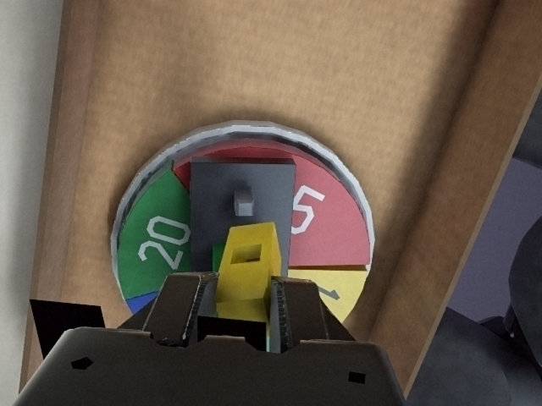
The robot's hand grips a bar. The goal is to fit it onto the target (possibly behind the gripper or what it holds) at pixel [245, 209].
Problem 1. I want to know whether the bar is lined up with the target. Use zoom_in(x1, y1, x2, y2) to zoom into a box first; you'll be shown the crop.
zoom_in(200, 190, 330, 320)
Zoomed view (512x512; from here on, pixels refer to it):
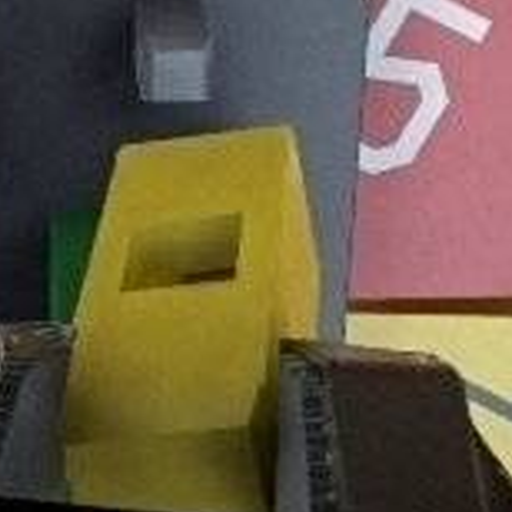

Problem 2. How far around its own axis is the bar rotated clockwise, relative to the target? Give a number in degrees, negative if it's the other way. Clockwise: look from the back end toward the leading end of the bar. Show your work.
Across its leading end, its midline runs from (136, 220) to (306, 199)
Matched to the target, that would run from (134, 203) to (307, 217)
So it's rolled about 13° counterclockwise
Answer: -13

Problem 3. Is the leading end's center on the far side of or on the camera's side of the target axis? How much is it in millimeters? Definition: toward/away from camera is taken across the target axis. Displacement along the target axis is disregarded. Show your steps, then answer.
Leading end at (221, 210), target at (177, 76)
Gap along the axis ≈ 26.5 mm
Pushed straight on, it lands at (194, 84)
Its miss has a component of 10.8 px away from the camera
Scale that way ≈ 9.98 px/mm
Offset = 10.8 / 9.98 = 1.1 mm
Answer: 1.1 mm to the far side

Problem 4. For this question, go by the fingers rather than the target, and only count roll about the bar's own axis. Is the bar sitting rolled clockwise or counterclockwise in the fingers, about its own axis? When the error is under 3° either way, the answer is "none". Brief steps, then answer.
Across its leading end, its midline runs from (136, 220) to (306, 199)
Square in the fingers, that would run from (134, 203) to (307, 217)
So it's rolled about 13° counterclockwise
Answer: counterclockwise

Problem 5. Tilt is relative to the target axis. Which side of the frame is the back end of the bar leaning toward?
Left

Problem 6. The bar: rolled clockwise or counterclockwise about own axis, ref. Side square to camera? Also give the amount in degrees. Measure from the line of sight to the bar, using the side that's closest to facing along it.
18° counterclockwise

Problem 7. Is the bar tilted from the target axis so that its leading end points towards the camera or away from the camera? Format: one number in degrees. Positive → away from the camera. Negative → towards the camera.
-1

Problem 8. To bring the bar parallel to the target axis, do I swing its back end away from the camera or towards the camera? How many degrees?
1° towards
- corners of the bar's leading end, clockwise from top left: (119, 144), (292, 122), (320, 274), (153, 294)
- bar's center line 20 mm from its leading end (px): (199, 348)
